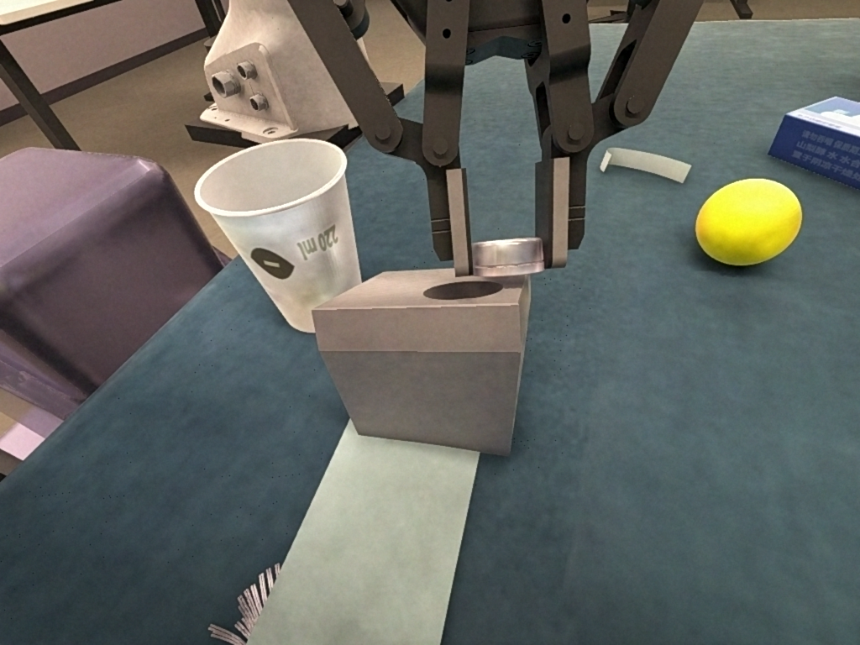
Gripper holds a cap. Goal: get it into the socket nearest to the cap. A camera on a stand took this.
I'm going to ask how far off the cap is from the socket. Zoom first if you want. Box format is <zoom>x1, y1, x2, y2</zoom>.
<zoom>360, 110, 650, 400</zoom>
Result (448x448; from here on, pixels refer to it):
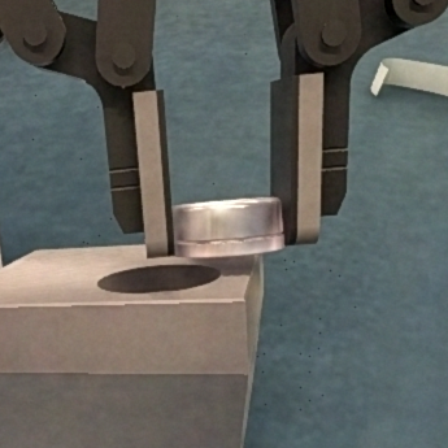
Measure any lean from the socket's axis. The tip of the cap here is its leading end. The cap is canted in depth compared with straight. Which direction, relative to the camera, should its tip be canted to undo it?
Away from the camera
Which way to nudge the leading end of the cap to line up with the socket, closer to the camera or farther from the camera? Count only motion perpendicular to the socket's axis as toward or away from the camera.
closer
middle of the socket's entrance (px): (158, 277)
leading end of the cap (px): (226, 251)
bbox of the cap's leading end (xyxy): [170, 245, 284, 258]
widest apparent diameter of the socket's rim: 124 px
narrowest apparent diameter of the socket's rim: 27 px
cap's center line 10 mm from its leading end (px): (224, 210)
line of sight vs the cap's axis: 85 degrees
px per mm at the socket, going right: 4.1
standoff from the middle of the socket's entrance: 4.2 mm
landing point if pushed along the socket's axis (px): (226, 267)
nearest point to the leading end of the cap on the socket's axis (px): (157, 261)
